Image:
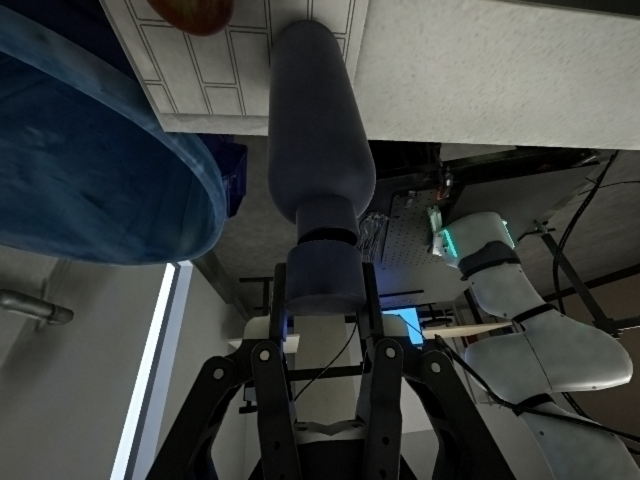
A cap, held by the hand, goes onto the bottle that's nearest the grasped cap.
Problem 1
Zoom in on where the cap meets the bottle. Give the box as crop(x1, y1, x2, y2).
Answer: crop(260, 180, 410, 330)
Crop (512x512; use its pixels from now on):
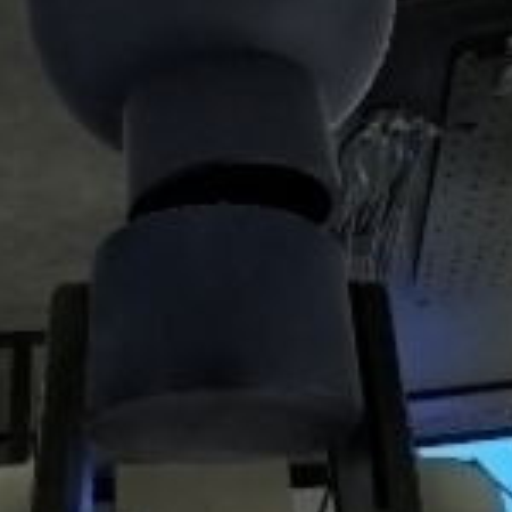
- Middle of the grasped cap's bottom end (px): [217, 267]
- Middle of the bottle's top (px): [236, 217]
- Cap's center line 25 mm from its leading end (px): [221, 416]
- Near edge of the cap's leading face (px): [207, 201]
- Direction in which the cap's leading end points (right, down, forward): [-0.02, -0.86, 0.52]
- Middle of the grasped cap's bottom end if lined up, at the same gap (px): [241, 255]
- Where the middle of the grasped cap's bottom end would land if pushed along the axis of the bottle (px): [213, 229]
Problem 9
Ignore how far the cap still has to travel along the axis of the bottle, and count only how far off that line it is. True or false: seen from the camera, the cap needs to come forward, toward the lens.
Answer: True
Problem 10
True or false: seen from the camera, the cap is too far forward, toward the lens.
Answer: False
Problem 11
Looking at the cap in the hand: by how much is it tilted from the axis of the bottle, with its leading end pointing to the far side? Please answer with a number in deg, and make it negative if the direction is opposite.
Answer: 1
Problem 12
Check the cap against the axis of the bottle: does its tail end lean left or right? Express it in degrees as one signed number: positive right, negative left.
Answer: -4
